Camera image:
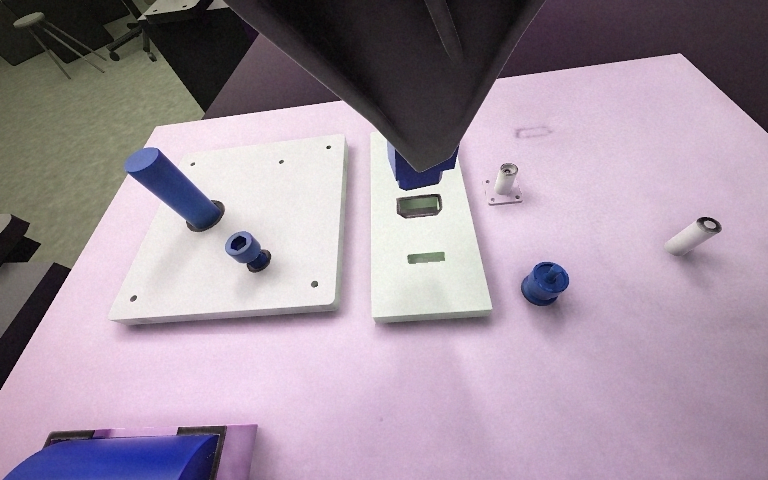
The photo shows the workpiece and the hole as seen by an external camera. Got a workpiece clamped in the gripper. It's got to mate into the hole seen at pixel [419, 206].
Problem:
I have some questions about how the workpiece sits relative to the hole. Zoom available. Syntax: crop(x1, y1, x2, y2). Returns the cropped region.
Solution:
crop(350, 140, 530, 320)
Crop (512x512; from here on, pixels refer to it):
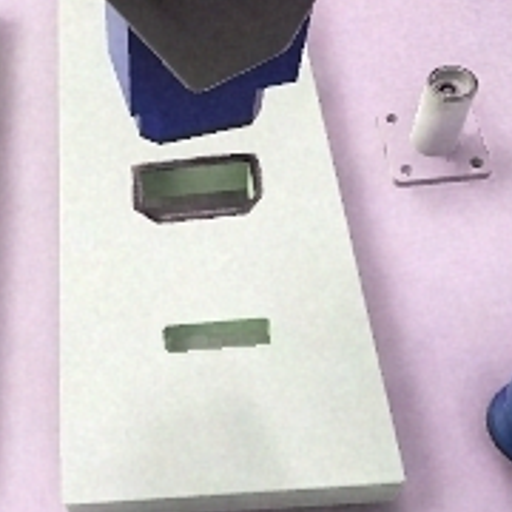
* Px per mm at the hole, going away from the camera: 4.5
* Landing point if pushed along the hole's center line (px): [201, 252]
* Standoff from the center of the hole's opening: 33.9 mm
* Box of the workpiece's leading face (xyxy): [131, 80, 261, 145]
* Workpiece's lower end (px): [196, 113]
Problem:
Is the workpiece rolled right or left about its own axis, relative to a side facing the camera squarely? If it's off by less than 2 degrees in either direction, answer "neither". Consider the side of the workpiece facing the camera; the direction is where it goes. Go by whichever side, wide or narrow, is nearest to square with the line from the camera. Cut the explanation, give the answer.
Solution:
Right
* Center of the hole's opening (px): [196, 187]
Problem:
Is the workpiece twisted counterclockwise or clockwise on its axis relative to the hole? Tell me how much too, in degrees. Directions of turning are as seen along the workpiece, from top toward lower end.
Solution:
Counterclockwise, 11 degrees
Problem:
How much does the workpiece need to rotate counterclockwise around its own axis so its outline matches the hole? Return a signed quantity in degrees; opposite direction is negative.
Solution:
-11
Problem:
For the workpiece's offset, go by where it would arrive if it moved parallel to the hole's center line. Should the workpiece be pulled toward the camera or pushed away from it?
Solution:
pushed
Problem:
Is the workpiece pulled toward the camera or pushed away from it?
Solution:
pulled
